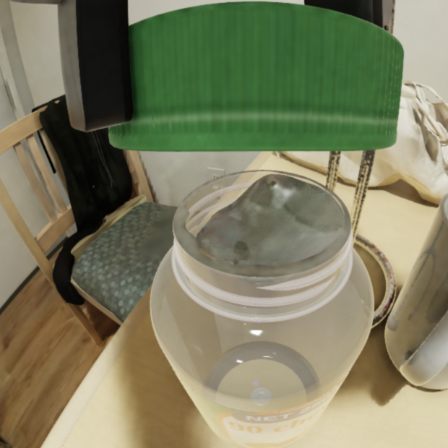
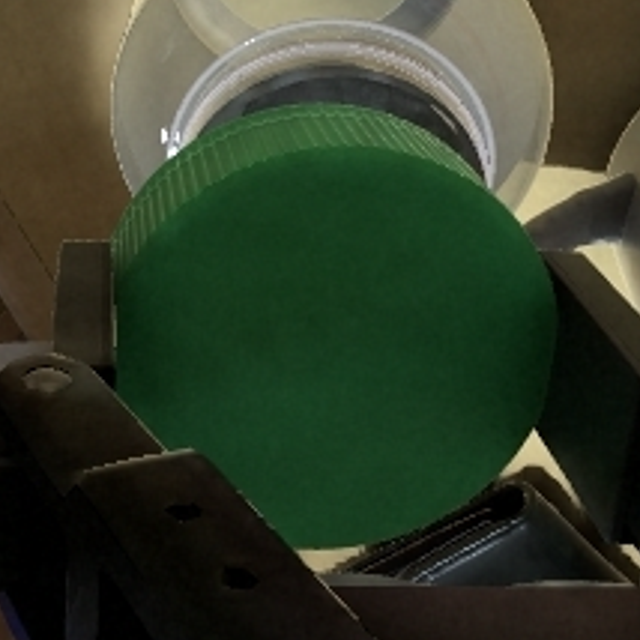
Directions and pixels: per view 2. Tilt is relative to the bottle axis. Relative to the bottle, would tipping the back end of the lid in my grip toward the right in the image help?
No
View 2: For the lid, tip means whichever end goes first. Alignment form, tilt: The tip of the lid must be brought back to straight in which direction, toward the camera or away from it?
The tip must be brought back 7° toward the camera.
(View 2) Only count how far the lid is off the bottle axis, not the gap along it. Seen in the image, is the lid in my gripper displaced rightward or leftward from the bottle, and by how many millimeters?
Leftward, 4 mm
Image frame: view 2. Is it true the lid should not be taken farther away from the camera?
Yes
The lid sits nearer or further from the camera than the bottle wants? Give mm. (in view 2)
Further, 1 mm.
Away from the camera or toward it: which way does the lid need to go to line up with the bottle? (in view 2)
toward
